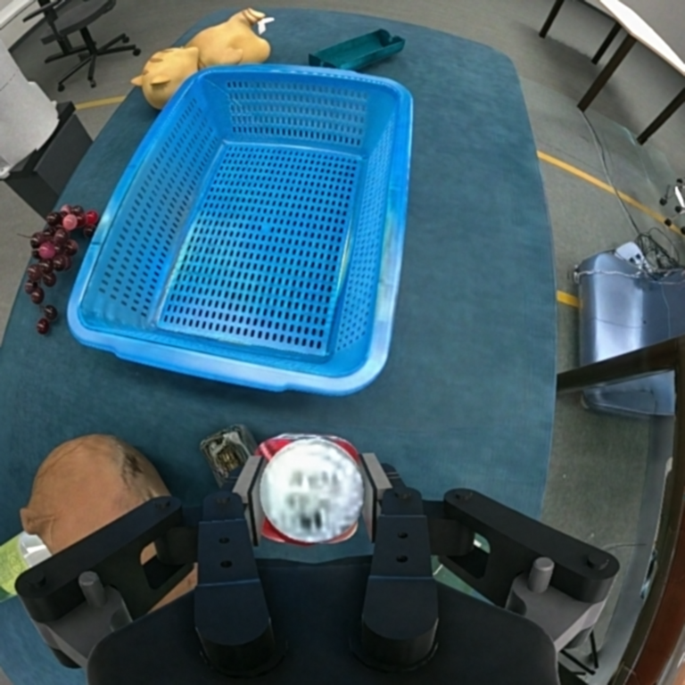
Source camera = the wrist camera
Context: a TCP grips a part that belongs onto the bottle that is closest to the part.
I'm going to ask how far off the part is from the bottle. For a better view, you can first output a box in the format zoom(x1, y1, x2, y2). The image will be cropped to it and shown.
zoom(230, 370, 460, 600)
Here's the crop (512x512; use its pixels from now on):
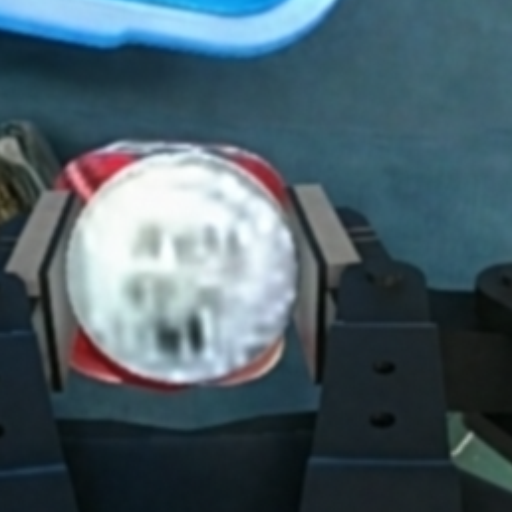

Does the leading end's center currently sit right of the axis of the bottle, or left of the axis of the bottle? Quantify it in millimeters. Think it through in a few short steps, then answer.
Leading end at [184, 257], bottle at [163, 310]
Gap along the axis ≈ 5.6 mm
Pushed straight on, it lands at [184, 252]
Its miss has a component of 21.7 px right
Scale that way ≈ 5.23 px/mm
Offset = 21.7 / 5.23 = 4.1 mm
Answer: 4.1 mm right

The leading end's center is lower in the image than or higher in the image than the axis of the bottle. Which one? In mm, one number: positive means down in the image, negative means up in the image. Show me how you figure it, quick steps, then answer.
Leading end at [184, 257], bottle at [163, 310]
Gap along the axis ≈ 5.6 mm
Pushed straight on, it lands at [184, 252]
Its miss has a component of 58.0 px up in the image
Scale that way ≈ 4.97 px/mm
Offset = 58.0 / 4.97 = 11.7 mm
Answer: -11.7

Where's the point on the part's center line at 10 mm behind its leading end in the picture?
[183, 268]

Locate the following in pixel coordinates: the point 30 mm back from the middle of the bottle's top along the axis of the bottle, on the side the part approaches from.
[156, 354]

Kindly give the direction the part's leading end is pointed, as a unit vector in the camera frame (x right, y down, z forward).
[-0.07, 0.22, 0.97]

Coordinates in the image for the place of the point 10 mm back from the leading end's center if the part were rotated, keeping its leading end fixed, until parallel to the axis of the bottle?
[183, 267]
